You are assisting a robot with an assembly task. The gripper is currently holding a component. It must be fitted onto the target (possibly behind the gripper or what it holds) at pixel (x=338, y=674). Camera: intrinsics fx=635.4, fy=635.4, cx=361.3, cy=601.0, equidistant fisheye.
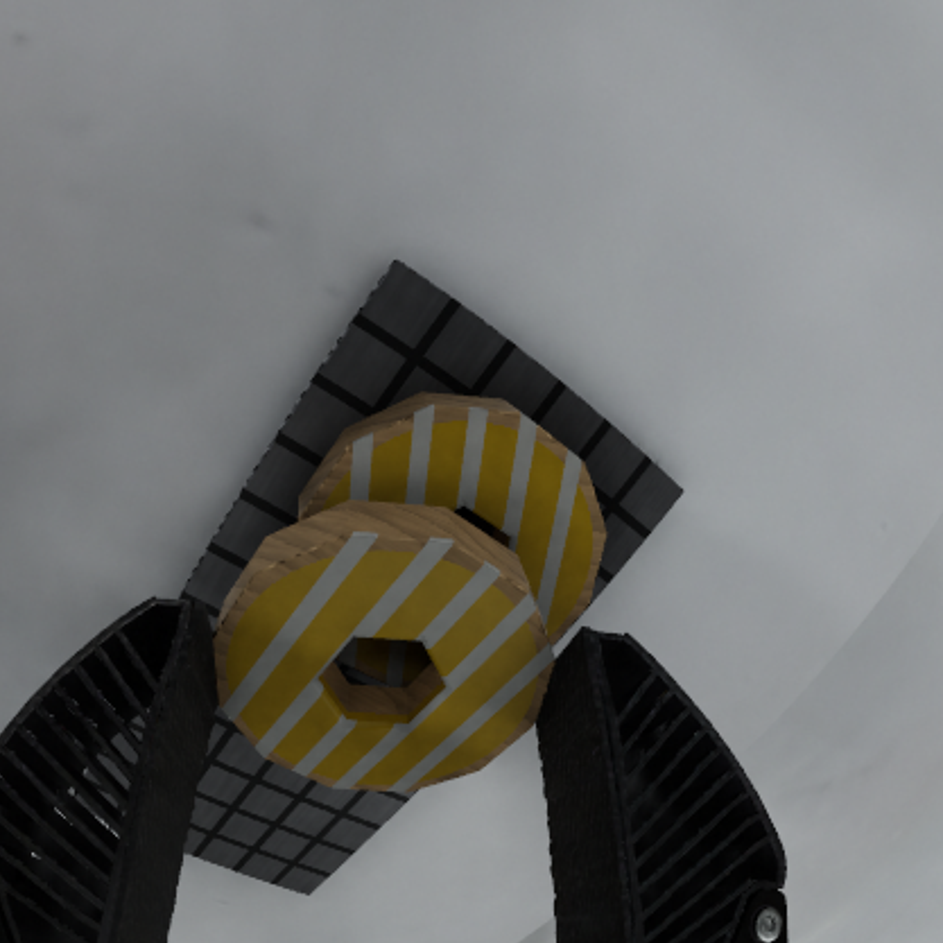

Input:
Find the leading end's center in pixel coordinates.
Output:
[382, 643]
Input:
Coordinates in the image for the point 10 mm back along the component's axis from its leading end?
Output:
[382, 682]
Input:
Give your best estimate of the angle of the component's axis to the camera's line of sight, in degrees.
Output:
39°
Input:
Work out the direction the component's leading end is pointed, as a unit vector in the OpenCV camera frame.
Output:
[0.03, -0.57, 0.82]
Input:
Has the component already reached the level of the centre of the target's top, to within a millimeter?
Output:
No
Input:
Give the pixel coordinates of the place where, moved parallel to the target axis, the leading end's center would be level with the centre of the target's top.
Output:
[374, 601]
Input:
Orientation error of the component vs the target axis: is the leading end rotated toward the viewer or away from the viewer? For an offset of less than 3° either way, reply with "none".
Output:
Toward
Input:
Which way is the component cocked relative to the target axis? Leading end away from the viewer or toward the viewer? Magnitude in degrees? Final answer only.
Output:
Toward, 4°
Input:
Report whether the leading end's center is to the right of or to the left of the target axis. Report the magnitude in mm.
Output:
Right, 8.9 mm
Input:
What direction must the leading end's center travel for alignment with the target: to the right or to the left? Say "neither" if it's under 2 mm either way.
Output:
Left
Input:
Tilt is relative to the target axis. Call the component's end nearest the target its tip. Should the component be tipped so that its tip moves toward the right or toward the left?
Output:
Its tip should move toward the left.
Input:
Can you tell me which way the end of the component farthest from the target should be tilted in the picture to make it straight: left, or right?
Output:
Right
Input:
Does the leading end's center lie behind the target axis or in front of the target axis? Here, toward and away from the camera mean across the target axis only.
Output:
In front
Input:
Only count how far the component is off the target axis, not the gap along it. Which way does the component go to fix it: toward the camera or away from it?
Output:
Away from the camera, 16.1 mm.
